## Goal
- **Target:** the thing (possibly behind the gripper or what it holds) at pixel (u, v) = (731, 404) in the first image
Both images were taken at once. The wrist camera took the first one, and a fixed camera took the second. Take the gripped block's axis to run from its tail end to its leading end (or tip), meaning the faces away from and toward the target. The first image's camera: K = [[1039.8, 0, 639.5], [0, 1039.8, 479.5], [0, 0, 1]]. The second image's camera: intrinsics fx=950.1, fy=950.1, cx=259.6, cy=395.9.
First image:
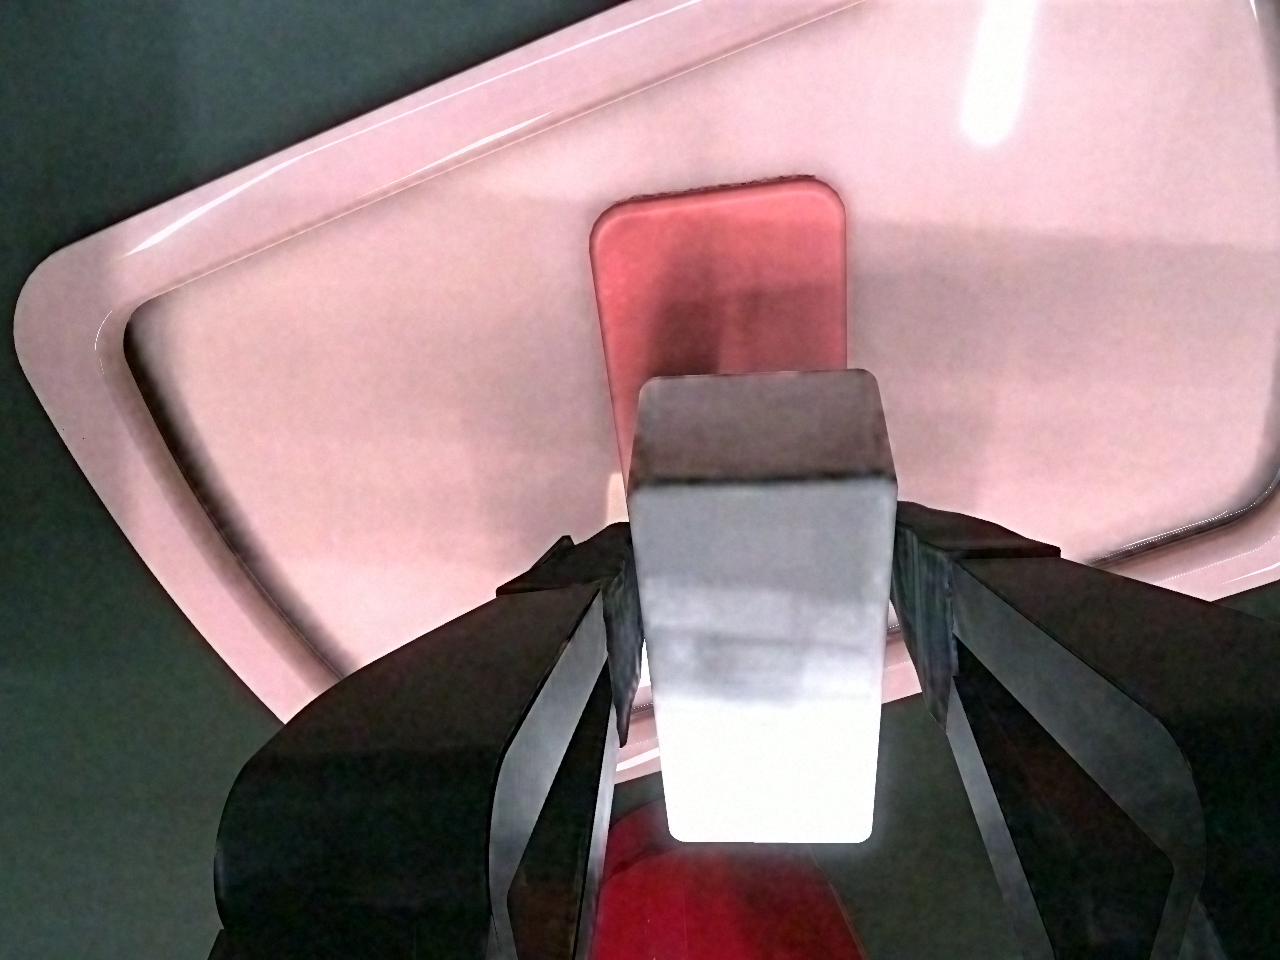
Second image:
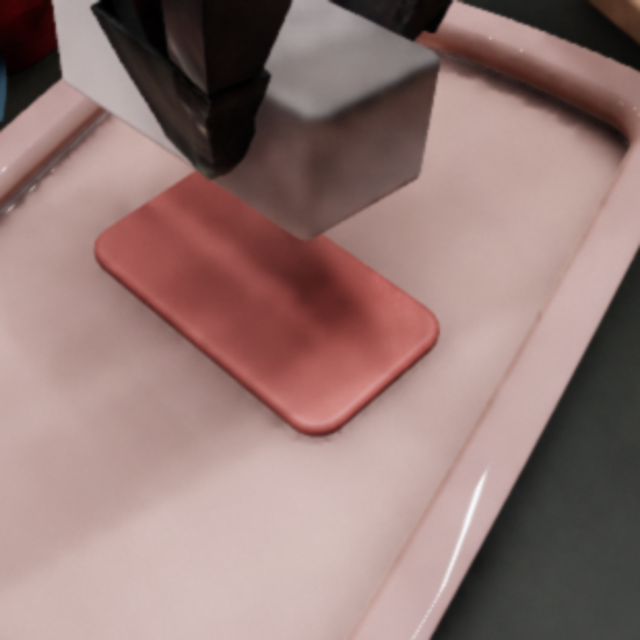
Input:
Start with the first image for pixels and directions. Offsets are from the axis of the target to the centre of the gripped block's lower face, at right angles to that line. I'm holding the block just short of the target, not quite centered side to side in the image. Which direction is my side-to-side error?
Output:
Leftward.

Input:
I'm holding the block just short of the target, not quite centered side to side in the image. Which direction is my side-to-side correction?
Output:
Rightward.

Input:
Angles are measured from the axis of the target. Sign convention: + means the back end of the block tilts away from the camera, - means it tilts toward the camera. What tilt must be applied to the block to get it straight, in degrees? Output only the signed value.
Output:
-3

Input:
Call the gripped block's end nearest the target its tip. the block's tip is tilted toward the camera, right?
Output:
yes

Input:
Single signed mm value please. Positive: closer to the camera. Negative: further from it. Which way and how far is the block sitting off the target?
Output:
-7

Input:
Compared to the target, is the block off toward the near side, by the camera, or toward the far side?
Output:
Toward the far side, 7 mm.

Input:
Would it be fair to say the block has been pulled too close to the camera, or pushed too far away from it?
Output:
pushed

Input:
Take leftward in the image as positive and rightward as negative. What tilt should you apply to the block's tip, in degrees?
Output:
8°
